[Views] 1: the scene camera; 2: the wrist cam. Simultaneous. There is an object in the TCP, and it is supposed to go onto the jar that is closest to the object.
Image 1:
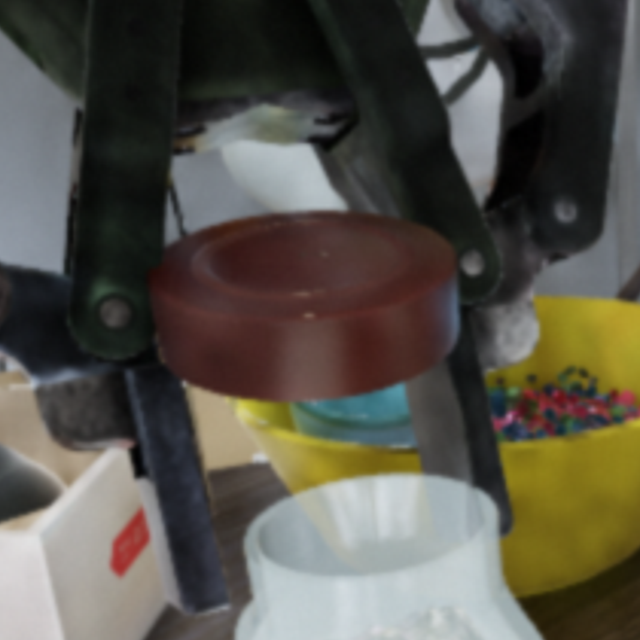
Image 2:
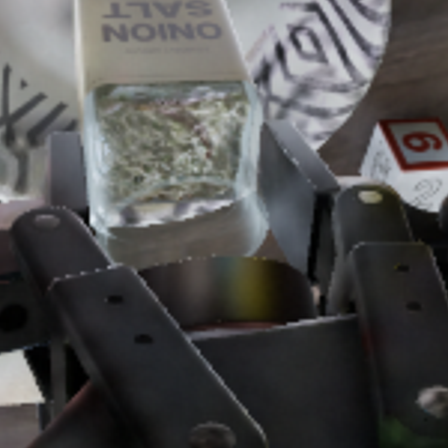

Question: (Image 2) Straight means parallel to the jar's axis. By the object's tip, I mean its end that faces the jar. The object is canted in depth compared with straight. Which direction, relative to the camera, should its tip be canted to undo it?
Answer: Away from the camera

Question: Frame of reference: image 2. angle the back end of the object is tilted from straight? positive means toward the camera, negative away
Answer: -9°

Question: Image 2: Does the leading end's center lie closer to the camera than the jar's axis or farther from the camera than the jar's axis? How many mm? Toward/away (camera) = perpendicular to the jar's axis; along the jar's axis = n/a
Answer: Closer, 11 mm

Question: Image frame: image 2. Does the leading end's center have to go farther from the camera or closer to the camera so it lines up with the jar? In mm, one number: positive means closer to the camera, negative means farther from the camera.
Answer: -11
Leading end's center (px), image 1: (312, 335)
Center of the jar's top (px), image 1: (372, 522)
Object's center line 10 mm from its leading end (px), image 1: (306, 272)
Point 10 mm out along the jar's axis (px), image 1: (365, 462)
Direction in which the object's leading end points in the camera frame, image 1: [-0.01, 0.86, 0.51]
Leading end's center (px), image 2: (196, 311)
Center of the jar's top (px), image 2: (184, 236)
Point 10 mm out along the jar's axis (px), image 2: (190, 271)
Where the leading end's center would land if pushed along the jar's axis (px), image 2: (177, 204)
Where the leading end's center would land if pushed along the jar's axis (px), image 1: (334, 503)
